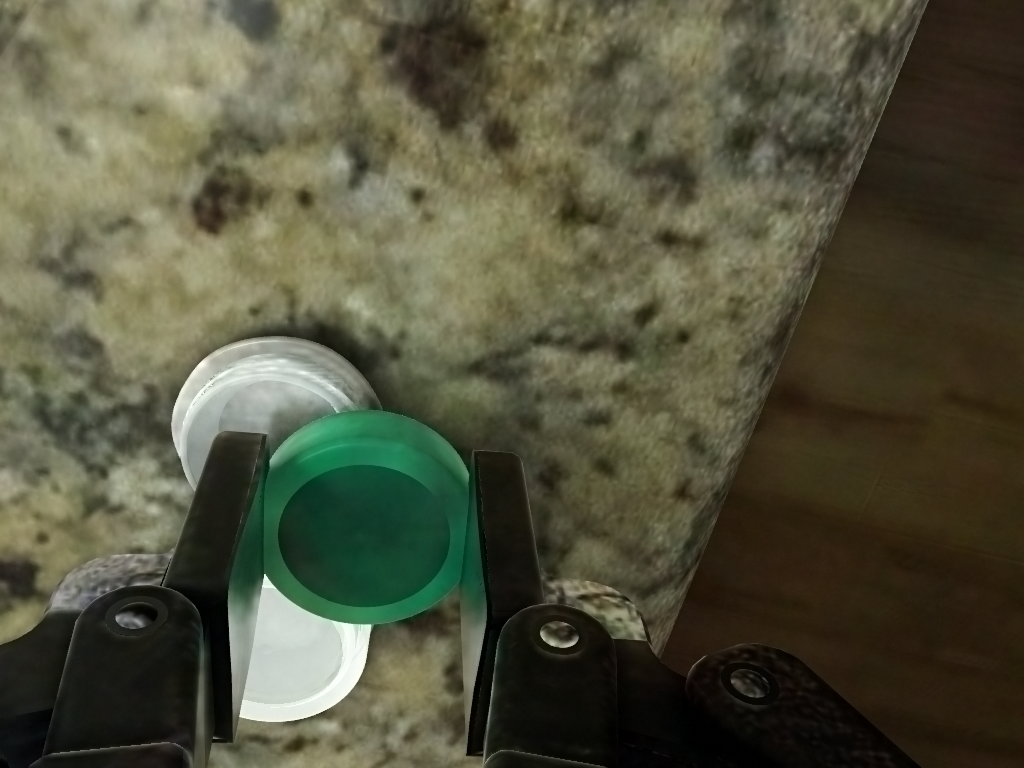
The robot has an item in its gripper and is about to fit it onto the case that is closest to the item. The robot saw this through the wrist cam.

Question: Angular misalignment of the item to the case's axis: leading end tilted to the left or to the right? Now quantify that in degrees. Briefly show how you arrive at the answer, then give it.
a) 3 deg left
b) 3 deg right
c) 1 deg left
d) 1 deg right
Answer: Leading end at [367, 502]
10 mm back along its center line: [364, 542]
If it were straight, that would be at [360, 542]
The difference has a component of 3.8 px to the right
At about 7.34 px/mm, that's 3.8 / 7.34 = 0.5 mm
Its rear end leans asin(0.5 / 10) = 3° that way, so its leading end points to the left
=> a
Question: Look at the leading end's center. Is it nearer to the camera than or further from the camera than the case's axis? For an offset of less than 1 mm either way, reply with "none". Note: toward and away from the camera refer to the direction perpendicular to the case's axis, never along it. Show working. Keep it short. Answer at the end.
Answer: Leading end at [367, 502], case at [273, 457]
Gap along the axis ≈ 1.7 mm
Pushed straight on, it lands at [369, 496]
Its miss has a component of 14.6 px further from the camera
Scale that way ≈ 5.88 px/mm
Offset = 14.6 / 5.88 = 2.5 mm
=> further
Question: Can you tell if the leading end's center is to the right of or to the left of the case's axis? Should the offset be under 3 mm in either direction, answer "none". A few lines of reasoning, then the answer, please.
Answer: Leading end at [367, 502], case at [273, 457]
Gap along the axis ≈ 1.7 mm
Pushed straight on, it lands at [369, 496]
Its miss has a component of 102.1 px to the right
Scale that way ≈ 6.98 px/mm
Offset = 102.1 / 6.98 = 14.6 mm
=> right
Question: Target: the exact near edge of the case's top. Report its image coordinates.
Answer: [293, 376]
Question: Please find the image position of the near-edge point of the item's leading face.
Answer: [394, 411]
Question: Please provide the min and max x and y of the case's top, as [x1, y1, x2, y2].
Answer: [178, 373, 366, 535]
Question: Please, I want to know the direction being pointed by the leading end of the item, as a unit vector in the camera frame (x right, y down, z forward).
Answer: [-0.07, -0.44, 0.89]
